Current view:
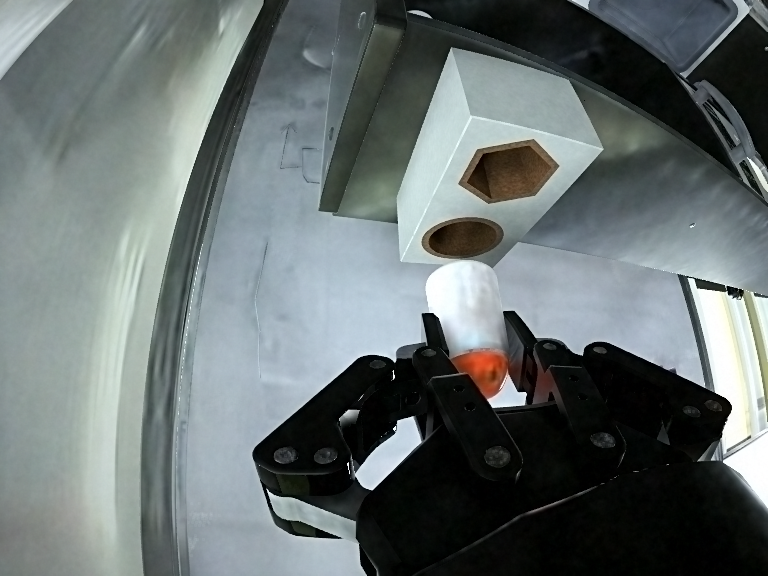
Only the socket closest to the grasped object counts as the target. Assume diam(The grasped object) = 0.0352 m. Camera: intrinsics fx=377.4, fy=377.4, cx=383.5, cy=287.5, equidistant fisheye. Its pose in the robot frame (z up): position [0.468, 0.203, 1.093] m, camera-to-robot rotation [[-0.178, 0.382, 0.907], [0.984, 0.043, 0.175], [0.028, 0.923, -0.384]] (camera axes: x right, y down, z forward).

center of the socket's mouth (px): [462, 239]
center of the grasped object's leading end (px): [460, 281]
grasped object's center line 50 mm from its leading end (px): [475, 375]
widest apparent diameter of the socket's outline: 69 px
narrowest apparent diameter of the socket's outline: 33 px
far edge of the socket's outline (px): [464, 255]
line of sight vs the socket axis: 61°
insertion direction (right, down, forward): [-0.03, -0.92, 0.38]
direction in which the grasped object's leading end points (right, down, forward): [-0.01, -0.79, 0.61]
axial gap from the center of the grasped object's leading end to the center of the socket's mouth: 25 mm
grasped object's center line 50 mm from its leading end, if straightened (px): [470, 384]
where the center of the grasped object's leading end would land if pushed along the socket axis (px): [455, 237]
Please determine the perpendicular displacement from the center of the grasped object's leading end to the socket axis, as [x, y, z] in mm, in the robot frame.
[2.2, 4.9, 0.0]
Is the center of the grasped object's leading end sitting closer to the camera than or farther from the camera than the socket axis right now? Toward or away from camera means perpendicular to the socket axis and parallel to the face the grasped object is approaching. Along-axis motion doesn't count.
closer
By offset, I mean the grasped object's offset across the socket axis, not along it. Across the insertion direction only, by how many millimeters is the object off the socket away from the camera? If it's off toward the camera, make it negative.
-4 mm
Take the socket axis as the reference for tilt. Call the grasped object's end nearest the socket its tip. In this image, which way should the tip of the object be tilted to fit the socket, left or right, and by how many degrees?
Right, 3 degrees
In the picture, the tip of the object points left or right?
left
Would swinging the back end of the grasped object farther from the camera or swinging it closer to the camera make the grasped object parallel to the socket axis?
farther
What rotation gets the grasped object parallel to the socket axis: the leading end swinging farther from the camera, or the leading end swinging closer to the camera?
closer
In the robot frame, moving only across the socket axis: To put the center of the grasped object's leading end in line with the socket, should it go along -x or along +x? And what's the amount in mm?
+x, 2 mm
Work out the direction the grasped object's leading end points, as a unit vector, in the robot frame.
[0.25, 0.06, -0.97]
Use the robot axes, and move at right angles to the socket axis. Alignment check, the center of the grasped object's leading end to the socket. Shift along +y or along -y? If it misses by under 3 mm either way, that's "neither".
+y
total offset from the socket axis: 5 mm
